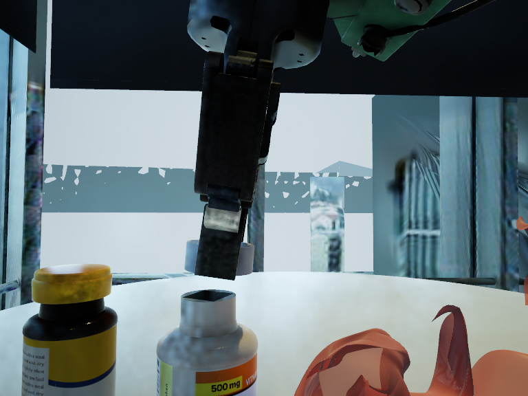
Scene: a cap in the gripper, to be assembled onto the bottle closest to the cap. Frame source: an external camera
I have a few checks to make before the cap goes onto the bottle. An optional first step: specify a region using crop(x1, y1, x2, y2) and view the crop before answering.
crop(140, 200, 280, 340)
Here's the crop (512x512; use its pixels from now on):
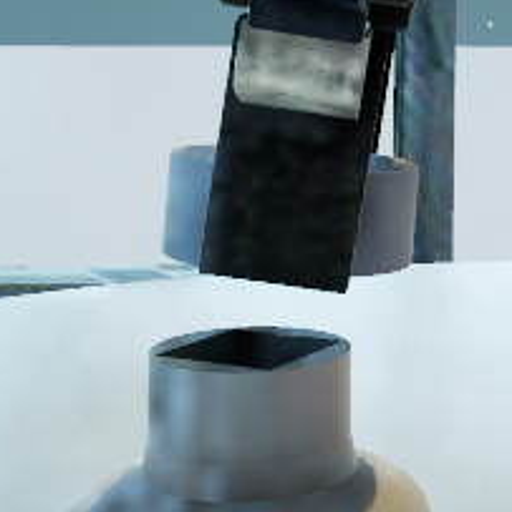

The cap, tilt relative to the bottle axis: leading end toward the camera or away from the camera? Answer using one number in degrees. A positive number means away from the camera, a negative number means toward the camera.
1

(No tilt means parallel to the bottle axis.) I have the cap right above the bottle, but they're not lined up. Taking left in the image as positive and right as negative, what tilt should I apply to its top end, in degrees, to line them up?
4°

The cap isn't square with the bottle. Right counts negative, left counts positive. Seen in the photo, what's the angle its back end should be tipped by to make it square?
4°

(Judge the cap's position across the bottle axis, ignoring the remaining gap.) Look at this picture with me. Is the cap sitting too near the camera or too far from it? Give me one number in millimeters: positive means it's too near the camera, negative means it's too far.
-5 mm

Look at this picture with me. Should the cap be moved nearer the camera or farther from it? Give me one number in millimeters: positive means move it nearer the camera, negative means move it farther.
+5 mm

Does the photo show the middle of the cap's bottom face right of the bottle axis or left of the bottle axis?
right

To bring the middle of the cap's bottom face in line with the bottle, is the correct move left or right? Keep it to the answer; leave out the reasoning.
left
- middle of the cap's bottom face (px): [288, 254]
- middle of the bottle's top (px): [250, 347]
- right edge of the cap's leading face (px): [411, 260]
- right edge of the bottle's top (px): [351, 344]
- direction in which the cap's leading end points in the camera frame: [-0.07, 1.00, -0.04]
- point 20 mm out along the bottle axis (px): [251, 218]
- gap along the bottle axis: 14 mm
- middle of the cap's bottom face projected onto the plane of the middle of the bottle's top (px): [287, 340]
